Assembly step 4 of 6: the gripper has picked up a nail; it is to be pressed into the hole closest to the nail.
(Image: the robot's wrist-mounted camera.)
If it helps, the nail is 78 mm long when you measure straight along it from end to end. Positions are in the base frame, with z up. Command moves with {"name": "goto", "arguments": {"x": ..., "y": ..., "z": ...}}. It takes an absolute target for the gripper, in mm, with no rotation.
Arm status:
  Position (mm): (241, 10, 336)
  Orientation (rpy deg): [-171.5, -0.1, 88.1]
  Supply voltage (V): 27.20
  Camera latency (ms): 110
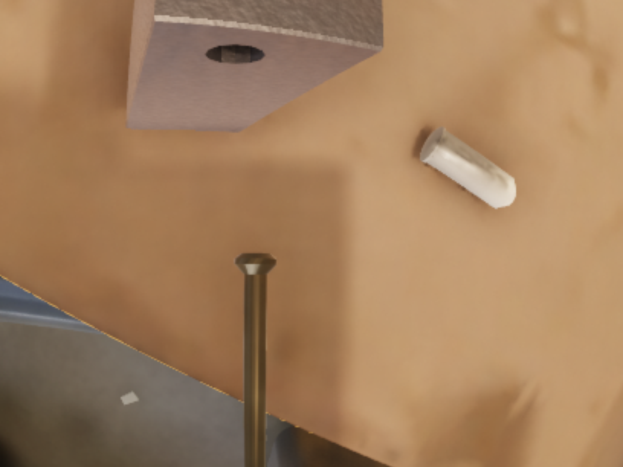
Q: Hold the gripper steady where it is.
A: {"name": "goto", "arguments": {"x": 241, "y": 10, "z": 336}}
